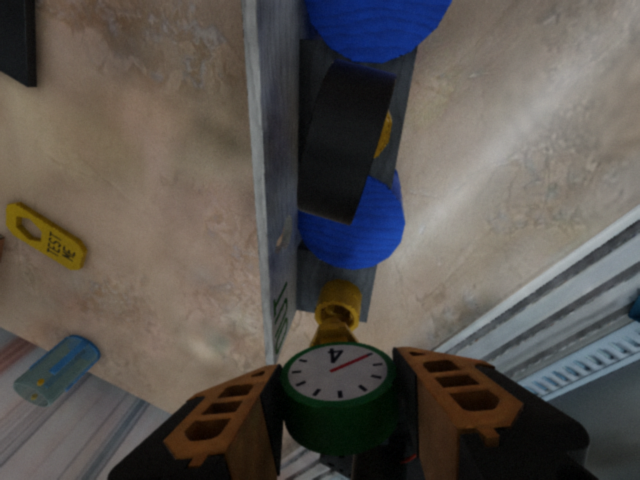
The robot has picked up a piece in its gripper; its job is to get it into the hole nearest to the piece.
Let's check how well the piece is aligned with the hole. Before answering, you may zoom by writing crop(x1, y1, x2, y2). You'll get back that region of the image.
crop(240, 290, 400, 450)
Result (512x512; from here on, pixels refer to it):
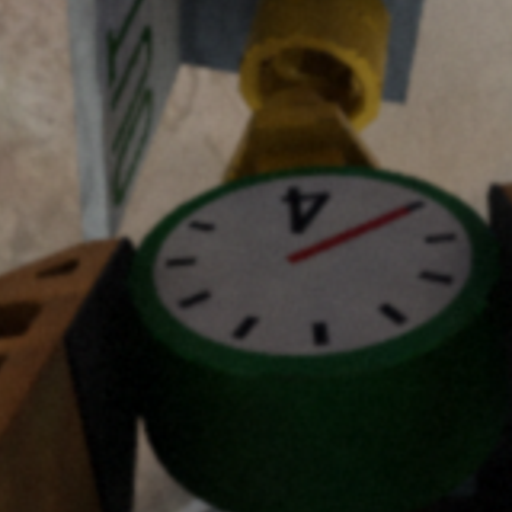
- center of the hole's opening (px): (308, 90)
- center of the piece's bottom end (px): (295, 120)
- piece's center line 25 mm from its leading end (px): (301, 181)
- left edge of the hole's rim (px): (255, 78)
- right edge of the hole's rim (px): (362, 103)
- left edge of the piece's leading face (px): (258, 113)
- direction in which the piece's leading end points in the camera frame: [0.00, -0.11, 0.99]
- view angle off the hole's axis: 45 deg
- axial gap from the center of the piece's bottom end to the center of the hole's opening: 7.9 mm
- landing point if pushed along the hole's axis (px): (301, 91)

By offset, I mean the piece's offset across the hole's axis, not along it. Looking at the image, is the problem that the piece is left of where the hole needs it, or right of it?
It's left of it.

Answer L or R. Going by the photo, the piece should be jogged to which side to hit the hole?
R

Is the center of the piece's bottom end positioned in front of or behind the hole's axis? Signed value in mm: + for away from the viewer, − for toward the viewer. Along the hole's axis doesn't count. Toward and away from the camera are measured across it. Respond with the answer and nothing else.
+0.6

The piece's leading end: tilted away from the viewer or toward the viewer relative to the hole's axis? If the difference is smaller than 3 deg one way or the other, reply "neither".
away

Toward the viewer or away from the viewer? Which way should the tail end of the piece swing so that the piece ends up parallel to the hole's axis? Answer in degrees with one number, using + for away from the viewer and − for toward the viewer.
+25
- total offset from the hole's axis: 1.6 mm
